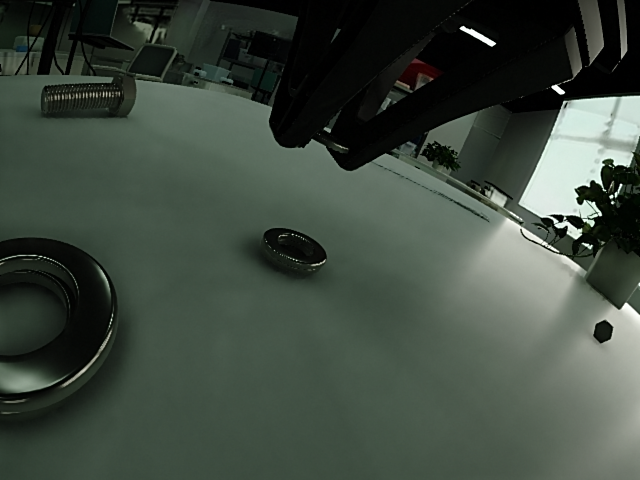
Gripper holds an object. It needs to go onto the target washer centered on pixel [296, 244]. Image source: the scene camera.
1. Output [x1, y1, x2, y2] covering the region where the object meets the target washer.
[180, 90, 400, 310]
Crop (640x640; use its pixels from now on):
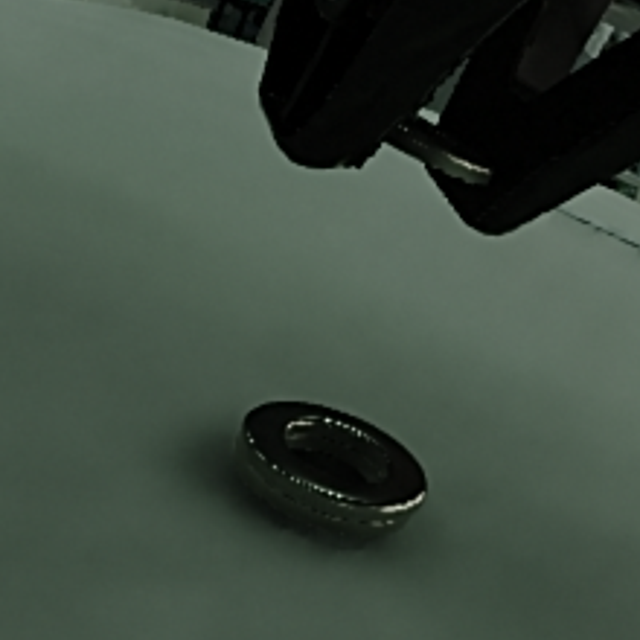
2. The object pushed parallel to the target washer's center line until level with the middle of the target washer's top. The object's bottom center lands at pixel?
(299, 393)
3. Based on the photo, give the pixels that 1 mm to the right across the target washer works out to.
10.1
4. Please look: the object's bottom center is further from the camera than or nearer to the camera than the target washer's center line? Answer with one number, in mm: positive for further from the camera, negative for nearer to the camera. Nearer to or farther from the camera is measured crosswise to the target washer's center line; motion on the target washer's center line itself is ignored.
9.4
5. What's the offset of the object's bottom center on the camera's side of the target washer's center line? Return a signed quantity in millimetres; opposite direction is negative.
-9.4
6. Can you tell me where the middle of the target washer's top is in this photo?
(338, 448)
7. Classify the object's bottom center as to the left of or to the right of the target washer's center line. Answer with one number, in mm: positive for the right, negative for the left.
-5.8
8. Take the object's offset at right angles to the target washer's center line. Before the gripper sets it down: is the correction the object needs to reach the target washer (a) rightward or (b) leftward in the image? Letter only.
a
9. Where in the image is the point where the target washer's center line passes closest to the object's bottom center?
(454, 167)
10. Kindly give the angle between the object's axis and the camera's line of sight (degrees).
83°
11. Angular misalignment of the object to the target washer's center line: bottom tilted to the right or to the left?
left
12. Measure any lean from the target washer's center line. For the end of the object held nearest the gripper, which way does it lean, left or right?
right
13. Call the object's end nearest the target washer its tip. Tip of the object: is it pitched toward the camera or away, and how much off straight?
Away, 2°
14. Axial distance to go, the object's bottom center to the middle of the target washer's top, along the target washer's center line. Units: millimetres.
29.6 mm
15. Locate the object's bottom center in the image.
(400, 136)
